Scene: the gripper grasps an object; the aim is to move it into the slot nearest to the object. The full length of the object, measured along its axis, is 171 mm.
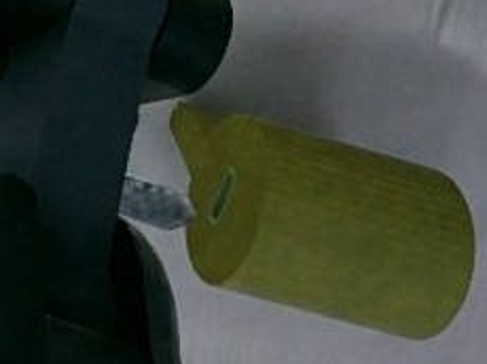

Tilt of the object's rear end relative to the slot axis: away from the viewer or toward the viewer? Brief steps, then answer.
If it were straight, the object would be seen about 66° from end-on
It's seen about 53° from end-on
Its rear end leans 66 - 53 = 13° toward the viewer, so its leading end points away from the viewer
Answer: toward

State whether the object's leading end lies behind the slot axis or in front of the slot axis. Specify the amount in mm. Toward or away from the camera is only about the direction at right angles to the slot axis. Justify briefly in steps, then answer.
Leading end at (191, 217), slot at (222, 196)
Gap along the axis ≈ 9.3 mm
Pushed straight in, it lands at (230, 228)
Its miss has a component of 13.7 px toward the viewer
Scale that way ≈ 2.04 px/mm
Offset = 13.7 / 2.04 = 6.7 mm
Answer: in front, 6.7 mm
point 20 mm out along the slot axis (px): (141, 173)
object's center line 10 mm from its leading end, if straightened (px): (149, 205)
